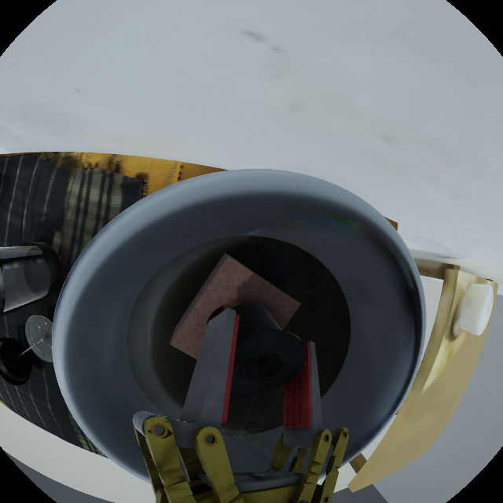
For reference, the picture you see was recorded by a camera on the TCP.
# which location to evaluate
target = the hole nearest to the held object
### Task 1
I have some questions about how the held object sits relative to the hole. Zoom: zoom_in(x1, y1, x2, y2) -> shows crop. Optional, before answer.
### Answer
zoom_in(190, 280, 310, 400)
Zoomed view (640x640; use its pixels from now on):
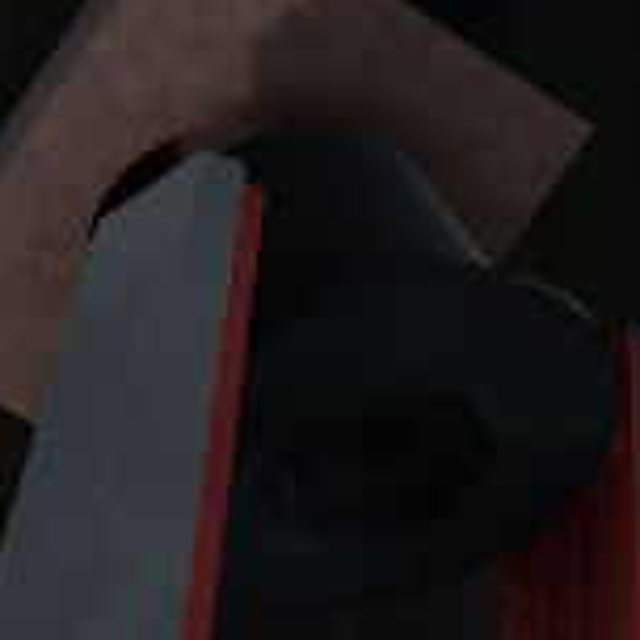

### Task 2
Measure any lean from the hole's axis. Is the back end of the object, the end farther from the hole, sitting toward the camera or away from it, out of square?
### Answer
Away from it

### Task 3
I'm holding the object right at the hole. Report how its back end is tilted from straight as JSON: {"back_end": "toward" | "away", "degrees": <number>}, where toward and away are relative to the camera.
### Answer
{"back_end": "away", "degrees": 15.1}

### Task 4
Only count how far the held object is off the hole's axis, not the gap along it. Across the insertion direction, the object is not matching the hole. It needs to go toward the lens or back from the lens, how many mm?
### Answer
Back from the lens, 4 mm.

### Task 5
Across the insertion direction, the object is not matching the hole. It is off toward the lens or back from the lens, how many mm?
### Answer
Toward the lens, 4 mm.

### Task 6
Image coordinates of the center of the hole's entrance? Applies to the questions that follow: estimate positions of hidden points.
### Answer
(235, 264)

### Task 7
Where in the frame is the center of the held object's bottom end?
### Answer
(299, 234)

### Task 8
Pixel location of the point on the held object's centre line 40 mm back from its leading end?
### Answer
(380, 438)

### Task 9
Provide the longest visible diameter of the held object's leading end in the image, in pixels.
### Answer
266 px

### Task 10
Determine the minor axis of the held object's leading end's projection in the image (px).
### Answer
204 px

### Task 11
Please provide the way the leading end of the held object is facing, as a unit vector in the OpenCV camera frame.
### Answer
[-0.24, -0.30, 0.92]

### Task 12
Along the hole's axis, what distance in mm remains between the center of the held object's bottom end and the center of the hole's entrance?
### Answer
7 mm

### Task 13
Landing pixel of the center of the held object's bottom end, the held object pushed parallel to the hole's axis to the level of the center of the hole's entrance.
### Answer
(290, 216)

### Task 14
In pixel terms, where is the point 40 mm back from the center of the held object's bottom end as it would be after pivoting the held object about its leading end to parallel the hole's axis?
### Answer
(367, 366)
